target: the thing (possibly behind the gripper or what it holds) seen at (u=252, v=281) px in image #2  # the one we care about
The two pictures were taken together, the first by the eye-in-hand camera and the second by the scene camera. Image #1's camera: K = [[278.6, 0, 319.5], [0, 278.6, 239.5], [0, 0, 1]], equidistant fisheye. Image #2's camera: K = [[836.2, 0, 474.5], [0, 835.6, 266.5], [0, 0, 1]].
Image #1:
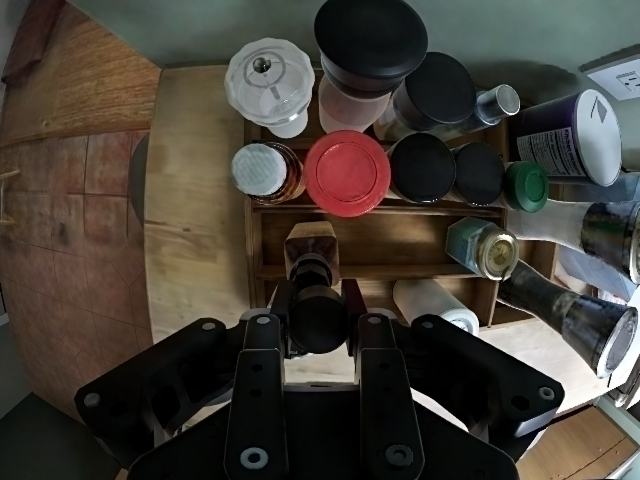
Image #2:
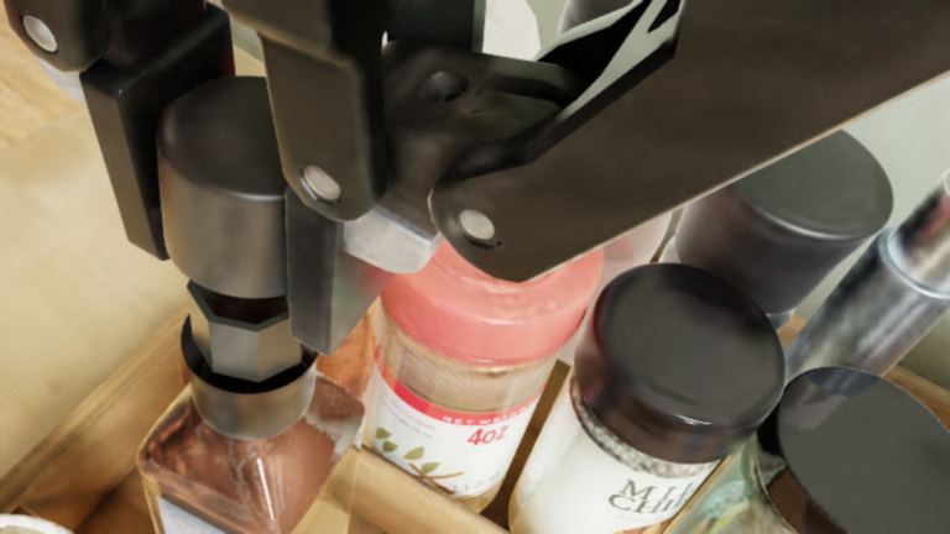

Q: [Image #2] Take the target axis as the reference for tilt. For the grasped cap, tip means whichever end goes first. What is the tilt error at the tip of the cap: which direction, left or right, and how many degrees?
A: Left, 4°
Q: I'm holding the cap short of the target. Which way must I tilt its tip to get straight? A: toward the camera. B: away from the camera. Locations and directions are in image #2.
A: B
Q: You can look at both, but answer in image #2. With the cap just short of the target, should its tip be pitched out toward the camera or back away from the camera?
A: Back away from the camera
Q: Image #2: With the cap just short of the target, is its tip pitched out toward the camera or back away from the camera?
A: Out toward the camera
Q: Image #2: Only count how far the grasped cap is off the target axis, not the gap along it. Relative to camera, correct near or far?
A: Far
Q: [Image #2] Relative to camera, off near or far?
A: Near
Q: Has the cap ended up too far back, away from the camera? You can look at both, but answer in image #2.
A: No
